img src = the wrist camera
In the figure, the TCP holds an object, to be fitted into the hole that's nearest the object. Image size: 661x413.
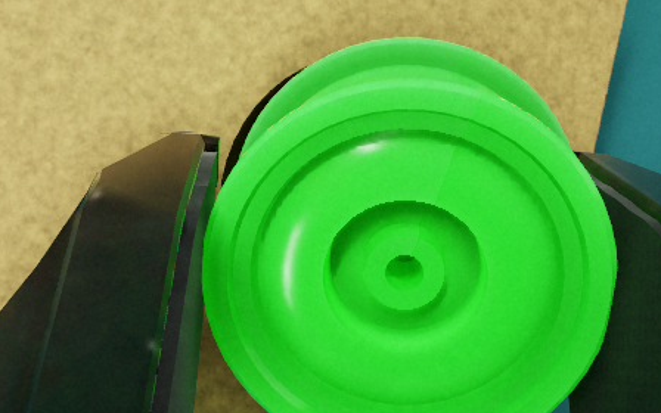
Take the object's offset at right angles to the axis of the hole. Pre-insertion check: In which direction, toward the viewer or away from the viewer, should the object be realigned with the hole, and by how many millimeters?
Away from the viewer, 1.6 mm
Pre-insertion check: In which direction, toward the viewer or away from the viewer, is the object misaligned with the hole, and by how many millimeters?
Toward the viewer, 1.6 mm
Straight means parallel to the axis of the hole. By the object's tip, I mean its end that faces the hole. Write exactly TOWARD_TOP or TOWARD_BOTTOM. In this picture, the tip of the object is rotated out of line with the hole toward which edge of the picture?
TOWARD_TOP
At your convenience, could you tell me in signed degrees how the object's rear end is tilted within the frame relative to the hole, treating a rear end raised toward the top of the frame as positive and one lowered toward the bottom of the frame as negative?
-18.0°
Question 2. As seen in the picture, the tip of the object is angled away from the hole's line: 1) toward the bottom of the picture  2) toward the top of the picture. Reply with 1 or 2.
2
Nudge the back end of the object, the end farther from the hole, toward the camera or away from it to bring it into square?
Away from it
